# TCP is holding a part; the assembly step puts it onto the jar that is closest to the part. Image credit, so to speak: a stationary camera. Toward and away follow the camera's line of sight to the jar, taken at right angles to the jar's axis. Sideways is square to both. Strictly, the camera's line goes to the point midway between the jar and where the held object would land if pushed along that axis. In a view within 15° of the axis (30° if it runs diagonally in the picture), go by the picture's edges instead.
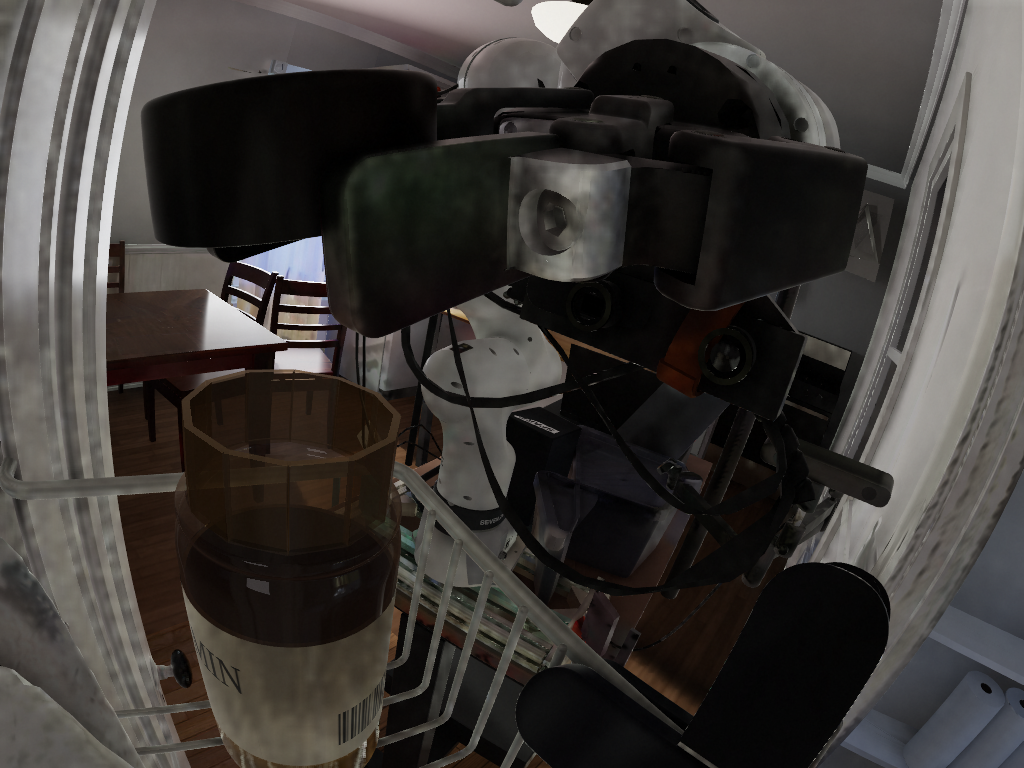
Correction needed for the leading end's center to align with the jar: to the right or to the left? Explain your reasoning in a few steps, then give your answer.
Leading end at (294, 207), jar at (292, 407)
Gap along the axis ≈ 33.0 mm
Pushed straight on, it lands at (273, 403)
Its miss has a component of 18.8 px to the left
Scale that way ≈ 5.71 px/mm
Offset = 18.8 / 5.71 = 3.3 mm
=> right
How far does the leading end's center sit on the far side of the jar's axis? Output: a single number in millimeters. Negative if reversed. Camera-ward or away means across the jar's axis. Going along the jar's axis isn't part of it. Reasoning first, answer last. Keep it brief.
Leading end at (294, 207), jar at (292, 407)
Gap along the axis ≈ 33.0 mm
Pushed straight on, it lands at (273, 403)
Its miss has a component of 3.3 px further from the camera
Scale that way ≈ 2.4 px/mm
Offset = 3.3 / 2.4 = 1.4 mm
=> 1.4
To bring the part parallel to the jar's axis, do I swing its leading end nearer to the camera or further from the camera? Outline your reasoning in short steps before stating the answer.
If it were straight, the part would be seen about 87° from end-on
It's seen about 80° from end-on
Its rear end leans 87 - 80 = 7° nearer to the camera, so its leading end points further from the camera
=> nearer
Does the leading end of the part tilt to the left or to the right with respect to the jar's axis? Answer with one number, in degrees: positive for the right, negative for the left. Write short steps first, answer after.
Leading end at (294, 207)
10 mm back along its center line: (290, 144)
If it were straight, that would be at (306, 144)
The difference has a component of 15.2 px to the left
At about 6.39 px/mm, that's 15.2 / 6.39 = 2.4 mm
Its rear end leans asin(2.4 / 10) = 14° that way, so its leading end points to the right
=> 14
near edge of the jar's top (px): (291, 465)
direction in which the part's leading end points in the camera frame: [-0.04, 0.86, 0.51]
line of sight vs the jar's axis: 66°
